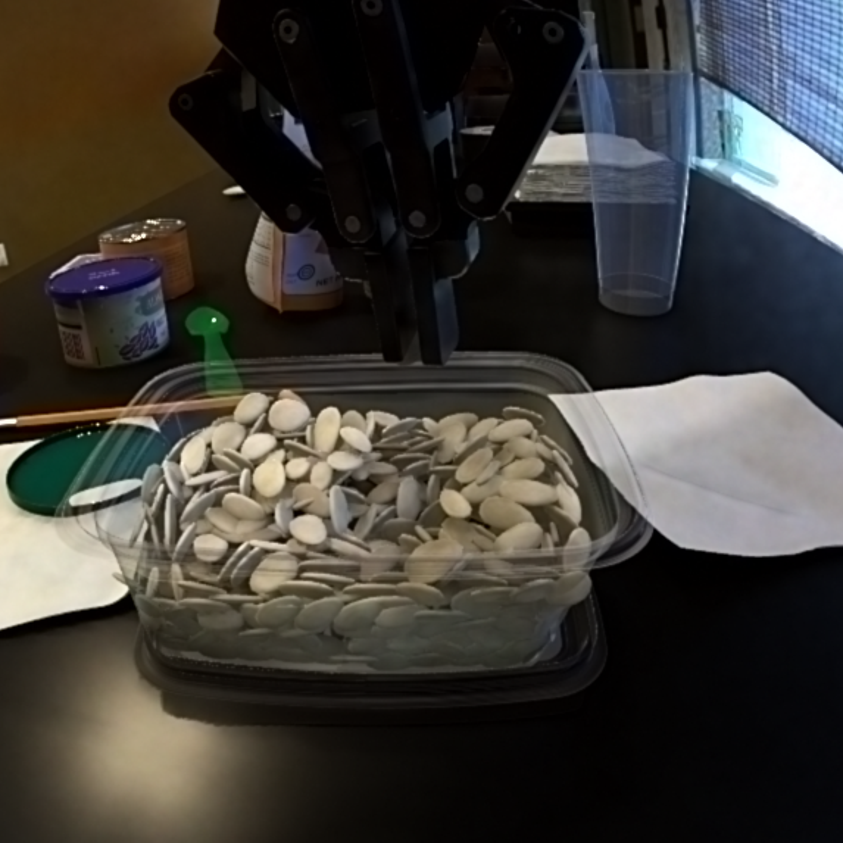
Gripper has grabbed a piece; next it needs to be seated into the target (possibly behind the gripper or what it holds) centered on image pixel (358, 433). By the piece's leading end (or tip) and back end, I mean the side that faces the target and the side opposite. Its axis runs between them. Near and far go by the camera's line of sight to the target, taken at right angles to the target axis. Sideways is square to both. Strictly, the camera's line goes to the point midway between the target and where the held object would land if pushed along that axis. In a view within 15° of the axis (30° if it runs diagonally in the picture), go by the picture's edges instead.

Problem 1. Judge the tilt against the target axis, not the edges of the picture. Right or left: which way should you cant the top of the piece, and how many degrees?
Right, 14 degrees

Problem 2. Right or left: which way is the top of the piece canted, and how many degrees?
Left, 14 degrees

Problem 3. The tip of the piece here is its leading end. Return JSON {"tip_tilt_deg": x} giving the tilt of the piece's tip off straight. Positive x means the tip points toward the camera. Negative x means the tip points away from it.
{"tip_tilt_deg": -7}

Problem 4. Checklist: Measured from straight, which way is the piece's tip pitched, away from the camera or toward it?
The tip is pitched 7° away from the camera.

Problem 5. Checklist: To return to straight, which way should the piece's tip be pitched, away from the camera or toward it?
The tip should be pitched 7° toward the camera.

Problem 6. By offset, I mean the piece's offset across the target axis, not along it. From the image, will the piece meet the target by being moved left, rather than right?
Yes

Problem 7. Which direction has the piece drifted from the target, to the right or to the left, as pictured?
It has drifted to the right.

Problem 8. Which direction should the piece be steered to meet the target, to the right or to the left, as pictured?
It should be steered to the left.

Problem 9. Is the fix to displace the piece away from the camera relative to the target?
Yes

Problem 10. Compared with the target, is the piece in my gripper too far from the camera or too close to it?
It's too close to the camera.
